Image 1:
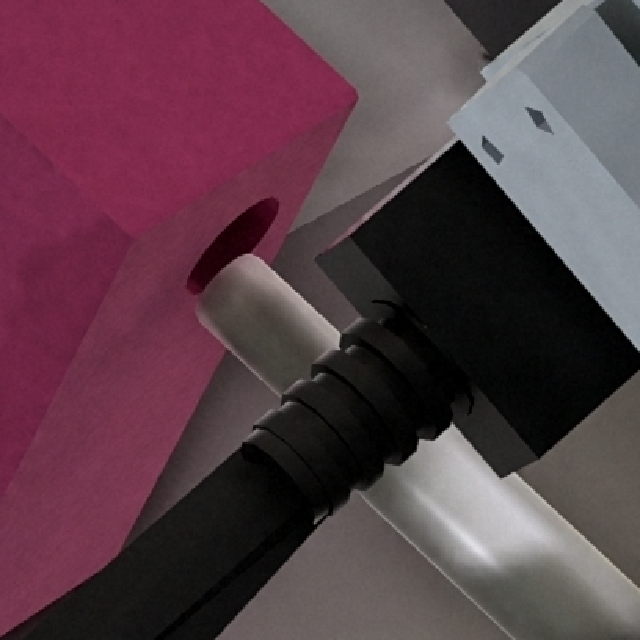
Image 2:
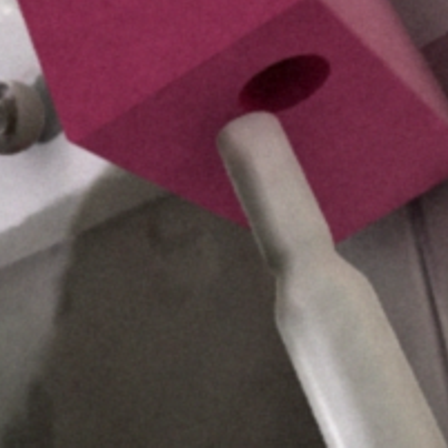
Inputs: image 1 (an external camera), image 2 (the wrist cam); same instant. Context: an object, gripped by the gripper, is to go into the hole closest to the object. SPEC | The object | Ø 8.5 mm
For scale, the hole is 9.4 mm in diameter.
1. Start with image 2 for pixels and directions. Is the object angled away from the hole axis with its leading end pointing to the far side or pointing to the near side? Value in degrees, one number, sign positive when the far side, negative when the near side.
1

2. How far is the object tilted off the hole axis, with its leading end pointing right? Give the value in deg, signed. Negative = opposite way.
0
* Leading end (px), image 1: (221, 282)
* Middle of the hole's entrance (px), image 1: (232, 246)
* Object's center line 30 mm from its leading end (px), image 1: (523, 563)
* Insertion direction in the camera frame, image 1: [-0.70, -0.67, 0.25]
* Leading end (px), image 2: (245, 128)
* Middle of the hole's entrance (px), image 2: (284, 85)
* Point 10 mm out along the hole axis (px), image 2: (327, 174)
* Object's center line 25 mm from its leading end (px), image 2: (357, 379)
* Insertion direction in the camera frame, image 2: [-0.39, -0.76, 0.52]
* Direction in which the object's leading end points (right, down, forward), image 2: [-0.38, -0.76, 0.53]
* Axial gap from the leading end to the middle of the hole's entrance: 2.5 mm
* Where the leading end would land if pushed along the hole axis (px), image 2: (235, 107)
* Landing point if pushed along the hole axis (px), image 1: (197, 259)
